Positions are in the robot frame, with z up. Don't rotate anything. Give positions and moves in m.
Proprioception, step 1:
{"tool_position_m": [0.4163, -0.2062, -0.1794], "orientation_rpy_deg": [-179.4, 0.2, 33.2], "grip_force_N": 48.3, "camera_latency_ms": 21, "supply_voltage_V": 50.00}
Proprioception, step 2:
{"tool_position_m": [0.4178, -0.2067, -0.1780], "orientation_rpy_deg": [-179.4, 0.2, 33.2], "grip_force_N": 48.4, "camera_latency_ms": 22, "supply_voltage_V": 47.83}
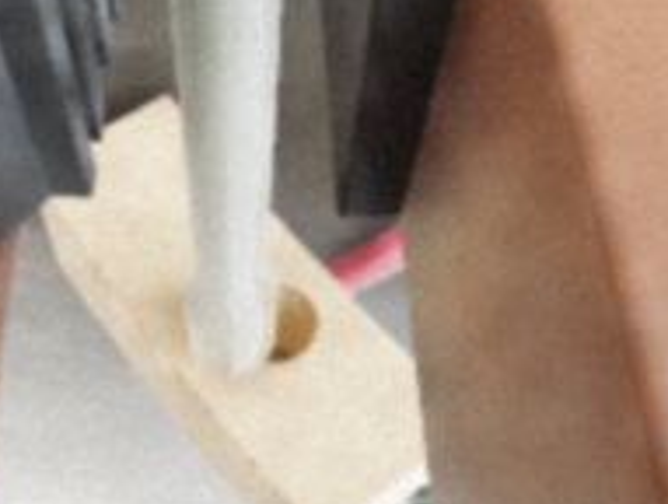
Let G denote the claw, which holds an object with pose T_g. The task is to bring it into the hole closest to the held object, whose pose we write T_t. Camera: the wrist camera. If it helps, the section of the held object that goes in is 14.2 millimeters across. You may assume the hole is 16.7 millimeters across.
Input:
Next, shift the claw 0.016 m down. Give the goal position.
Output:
[0.4178, -0.2067, -0.1940]
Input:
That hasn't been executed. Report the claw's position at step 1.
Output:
[0.4163, -0.2062, -0.1794]
